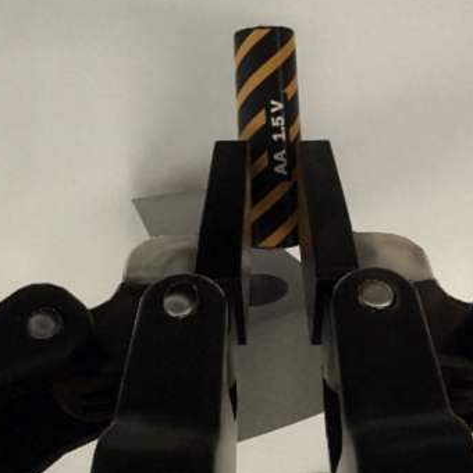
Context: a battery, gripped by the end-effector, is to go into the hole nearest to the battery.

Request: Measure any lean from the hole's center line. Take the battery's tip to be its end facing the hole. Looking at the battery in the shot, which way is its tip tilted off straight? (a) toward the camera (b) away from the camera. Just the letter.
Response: a
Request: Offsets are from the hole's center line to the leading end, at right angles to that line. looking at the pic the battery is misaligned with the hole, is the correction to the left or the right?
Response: to the left
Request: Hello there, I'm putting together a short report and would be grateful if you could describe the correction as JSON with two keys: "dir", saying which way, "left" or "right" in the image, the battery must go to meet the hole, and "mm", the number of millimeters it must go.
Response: {"dir": "left", "mm": 5.7}
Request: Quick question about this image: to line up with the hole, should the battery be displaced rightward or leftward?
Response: It should be displaced leftward.
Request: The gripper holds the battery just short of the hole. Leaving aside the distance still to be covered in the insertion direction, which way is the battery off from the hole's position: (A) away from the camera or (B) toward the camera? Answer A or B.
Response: B
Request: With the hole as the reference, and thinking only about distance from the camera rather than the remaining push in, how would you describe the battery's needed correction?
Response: Further from the camera
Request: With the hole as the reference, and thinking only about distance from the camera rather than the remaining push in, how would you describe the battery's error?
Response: Closer to the camera than the target
